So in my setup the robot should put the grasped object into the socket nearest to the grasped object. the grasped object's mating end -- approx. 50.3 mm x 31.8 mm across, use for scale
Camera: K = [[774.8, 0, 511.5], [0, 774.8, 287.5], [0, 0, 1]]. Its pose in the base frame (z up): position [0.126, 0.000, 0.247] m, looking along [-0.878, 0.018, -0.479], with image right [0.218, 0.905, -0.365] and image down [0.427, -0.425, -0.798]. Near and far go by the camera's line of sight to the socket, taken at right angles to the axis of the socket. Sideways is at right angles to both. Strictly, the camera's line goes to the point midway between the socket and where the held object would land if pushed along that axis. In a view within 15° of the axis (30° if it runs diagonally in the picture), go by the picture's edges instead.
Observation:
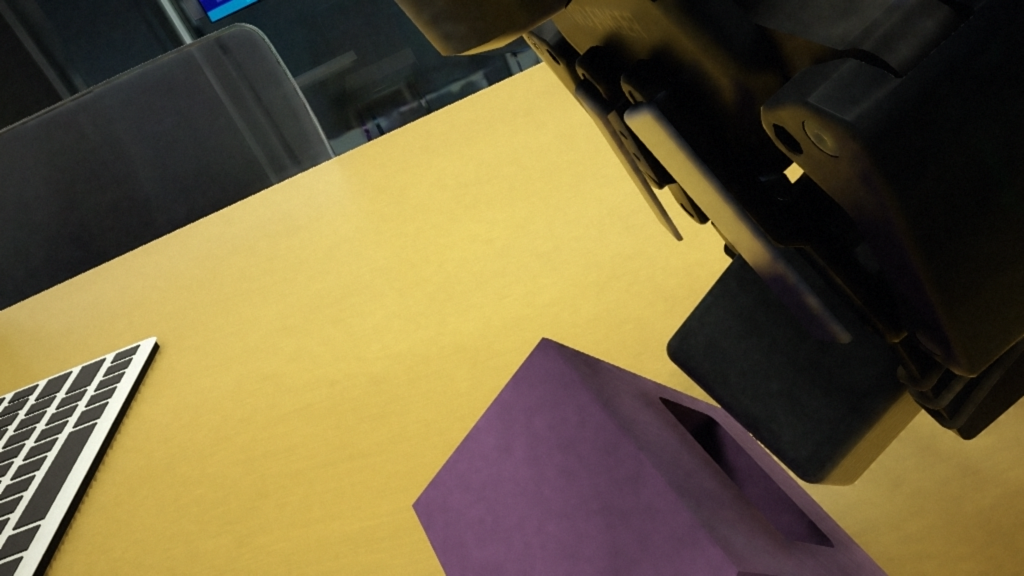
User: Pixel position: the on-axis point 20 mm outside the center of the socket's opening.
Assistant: (793, 413)
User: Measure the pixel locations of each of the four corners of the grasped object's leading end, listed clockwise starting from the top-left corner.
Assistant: (658, 352), (706, 368), (842, 491), (804, 488)
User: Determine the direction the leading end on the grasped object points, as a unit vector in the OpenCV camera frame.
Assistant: [-0.57, 0.79, 0.23]
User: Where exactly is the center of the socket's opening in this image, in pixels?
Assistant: (743, 468)
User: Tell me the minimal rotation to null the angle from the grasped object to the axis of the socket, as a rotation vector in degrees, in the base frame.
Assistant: [-1, 0, -1]
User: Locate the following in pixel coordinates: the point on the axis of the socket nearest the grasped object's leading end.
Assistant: (776, 432)
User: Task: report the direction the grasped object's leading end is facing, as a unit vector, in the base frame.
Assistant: [0.01, -0.85, -0.53]
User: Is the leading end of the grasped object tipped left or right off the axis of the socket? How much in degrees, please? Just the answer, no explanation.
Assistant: right, 1 degree
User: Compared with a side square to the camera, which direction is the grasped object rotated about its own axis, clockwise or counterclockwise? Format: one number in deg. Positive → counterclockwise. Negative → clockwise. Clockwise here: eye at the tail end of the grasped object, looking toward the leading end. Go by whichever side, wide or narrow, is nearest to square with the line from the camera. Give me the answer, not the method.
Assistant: -19
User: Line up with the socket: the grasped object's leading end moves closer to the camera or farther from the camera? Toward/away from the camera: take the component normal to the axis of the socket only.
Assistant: farther
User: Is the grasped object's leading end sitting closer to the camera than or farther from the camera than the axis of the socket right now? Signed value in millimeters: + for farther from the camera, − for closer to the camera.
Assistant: -12.9
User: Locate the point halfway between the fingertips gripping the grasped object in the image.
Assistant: (894, 344)
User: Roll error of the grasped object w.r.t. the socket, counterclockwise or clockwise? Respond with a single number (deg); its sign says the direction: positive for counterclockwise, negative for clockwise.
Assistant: 8
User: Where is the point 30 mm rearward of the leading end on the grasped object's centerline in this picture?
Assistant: (828, 327)
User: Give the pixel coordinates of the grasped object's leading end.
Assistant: (749, 420)
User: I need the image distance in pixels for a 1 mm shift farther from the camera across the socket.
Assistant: 0.8
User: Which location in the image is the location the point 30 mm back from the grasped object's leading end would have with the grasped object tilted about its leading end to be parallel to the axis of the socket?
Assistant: (830, 329)
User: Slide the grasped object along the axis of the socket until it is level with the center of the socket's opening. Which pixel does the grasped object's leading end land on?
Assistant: (715, 458)
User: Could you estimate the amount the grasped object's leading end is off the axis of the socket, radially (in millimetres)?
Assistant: 14.6 mm
